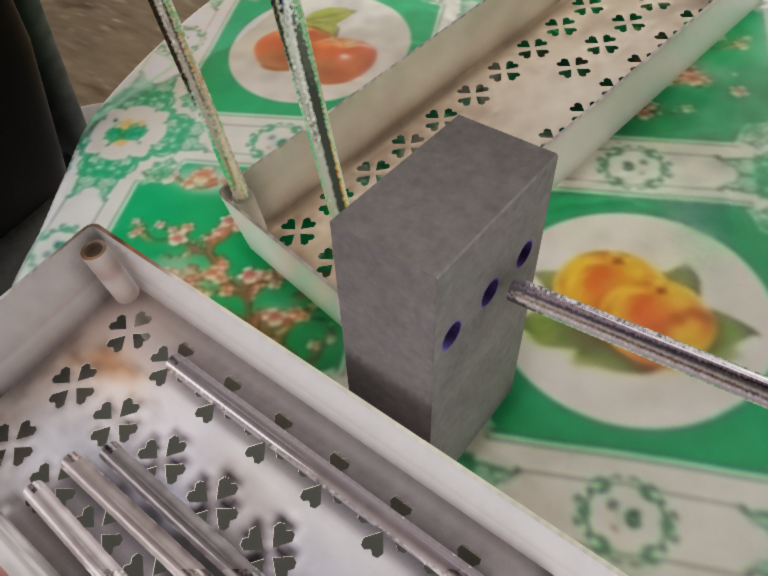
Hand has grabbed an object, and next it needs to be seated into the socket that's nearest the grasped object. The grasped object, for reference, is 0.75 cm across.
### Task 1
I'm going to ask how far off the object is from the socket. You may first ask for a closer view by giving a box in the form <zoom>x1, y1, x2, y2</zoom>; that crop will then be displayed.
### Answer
<zoom>450, 220, 600, 370</zoom>
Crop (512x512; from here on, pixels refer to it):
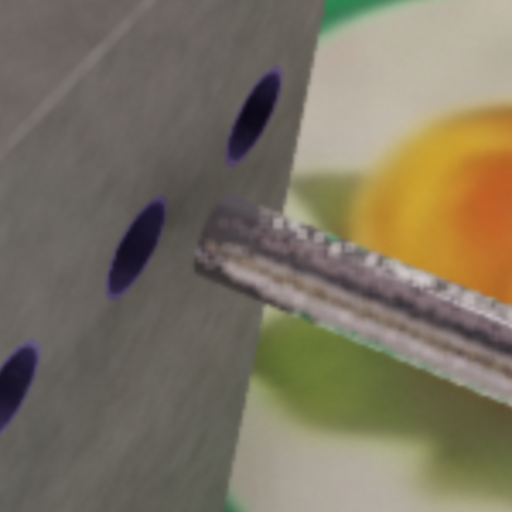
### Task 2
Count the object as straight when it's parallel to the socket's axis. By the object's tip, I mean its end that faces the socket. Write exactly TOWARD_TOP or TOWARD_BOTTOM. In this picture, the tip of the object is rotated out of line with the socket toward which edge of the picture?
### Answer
TOWARD_BOTTOM
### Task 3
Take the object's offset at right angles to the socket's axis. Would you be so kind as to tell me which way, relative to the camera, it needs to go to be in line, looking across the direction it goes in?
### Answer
Toward the camera
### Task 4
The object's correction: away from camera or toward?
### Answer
Toward the camera.
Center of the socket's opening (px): (136, 248)
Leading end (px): (214, 234)
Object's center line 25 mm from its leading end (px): (491, 347)
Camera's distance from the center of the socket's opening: 20.3 cm
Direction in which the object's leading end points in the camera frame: [-0.82, -0.37, 0.44]
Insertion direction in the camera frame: [-0.79, -0.44, 0.43]
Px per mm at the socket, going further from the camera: 3.5
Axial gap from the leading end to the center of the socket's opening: 4.8 mm
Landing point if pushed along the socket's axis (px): (166, 210)
